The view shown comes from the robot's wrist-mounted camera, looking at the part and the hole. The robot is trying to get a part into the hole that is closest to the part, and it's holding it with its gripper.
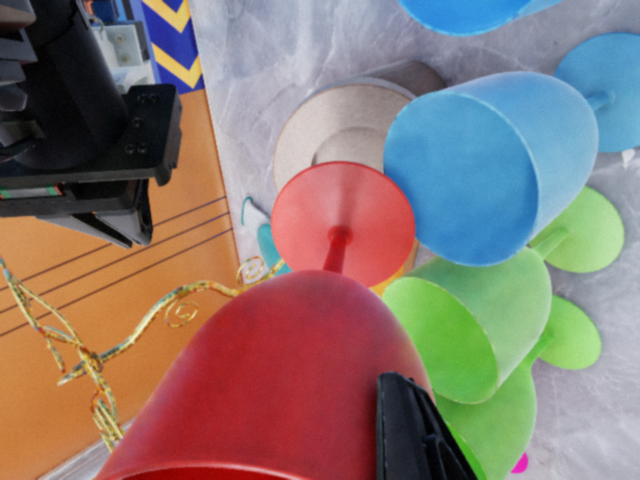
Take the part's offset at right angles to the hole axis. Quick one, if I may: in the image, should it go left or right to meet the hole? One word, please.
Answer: right
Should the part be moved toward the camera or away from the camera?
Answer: away from the camera
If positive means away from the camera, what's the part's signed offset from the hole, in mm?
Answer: -21.0 mm
